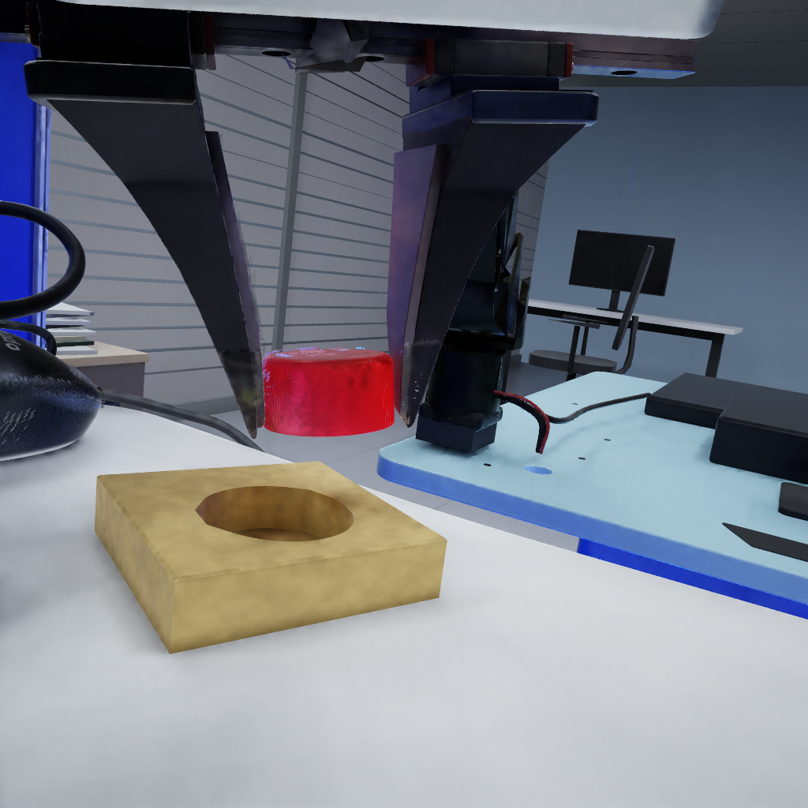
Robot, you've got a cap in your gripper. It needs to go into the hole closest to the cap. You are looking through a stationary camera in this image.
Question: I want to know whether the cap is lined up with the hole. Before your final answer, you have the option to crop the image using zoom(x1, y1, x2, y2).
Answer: zoom(150, 350, 500, 700)
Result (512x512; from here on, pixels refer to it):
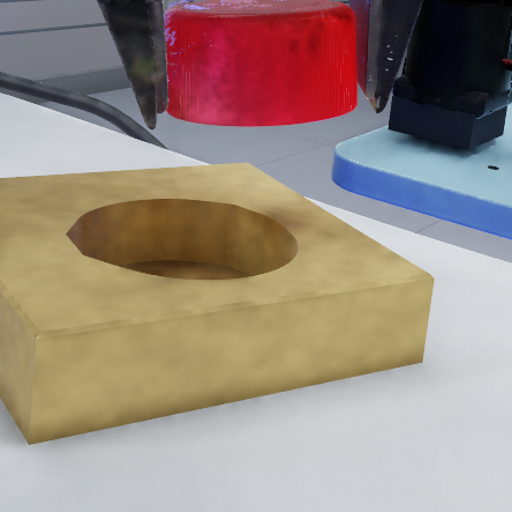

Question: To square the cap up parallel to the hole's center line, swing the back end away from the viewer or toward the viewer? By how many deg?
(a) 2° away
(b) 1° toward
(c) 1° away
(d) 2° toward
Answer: d

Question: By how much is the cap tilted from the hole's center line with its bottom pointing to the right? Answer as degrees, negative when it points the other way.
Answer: 7

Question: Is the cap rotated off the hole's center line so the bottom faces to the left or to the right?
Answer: Right

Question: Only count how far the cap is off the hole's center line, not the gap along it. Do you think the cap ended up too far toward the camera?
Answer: No

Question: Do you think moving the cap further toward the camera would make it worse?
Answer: No

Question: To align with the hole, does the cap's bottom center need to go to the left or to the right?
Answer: Left

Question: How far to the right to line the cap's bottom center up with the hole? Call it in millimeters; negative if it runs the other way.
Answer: -9.6
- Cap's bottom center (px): (258, 112)
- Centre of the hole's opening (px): (185, 234)
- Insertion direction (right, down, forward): [-0.12, 0.97, 0.19]
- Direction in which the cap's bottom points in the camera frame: [0.01, 0.99, 0.17]

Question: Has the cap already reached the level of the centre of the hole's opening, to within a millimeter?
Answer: No
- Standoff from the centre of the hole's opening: 17.5 mm
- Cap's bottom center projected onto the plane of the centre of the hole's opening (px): (247, 211)
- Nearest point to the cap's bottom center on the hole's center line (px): (196, 126)
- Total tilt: 8°
